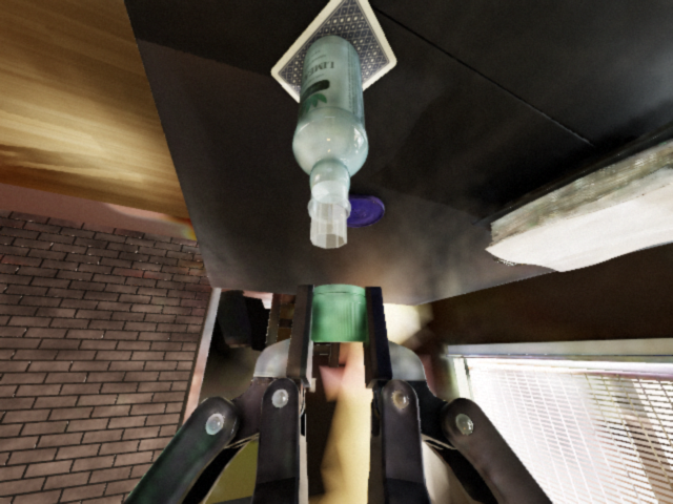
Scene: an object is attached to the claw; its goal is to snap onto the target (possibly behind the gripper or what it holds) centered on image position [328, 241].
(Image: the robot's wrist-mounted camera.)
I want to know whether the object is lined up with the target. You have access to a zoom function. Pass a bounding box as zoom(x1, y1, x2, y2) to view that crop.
zoom(190, 170, 410, 390)
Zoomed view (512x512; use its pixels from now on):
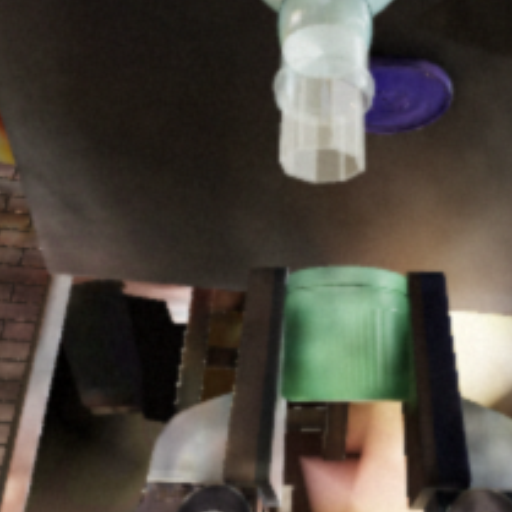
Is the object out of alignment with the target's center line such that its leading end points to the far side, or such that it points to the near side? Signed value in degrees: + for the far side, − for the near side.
-1
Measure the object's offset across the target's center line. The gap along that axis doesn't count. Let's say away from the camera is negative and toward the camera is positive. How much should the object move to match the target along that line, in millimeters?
-6.8 mm
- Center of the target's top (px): (322, 165)
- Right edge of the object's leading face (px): (406, 282)
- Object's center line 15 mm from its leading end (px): (345, 358)
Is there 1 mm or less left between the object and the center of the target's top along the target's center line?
No
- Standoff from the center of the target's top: 29.5 mm
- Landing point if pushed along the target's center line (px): (345, 152)
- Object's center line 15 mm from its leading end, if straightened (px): (345, 358)
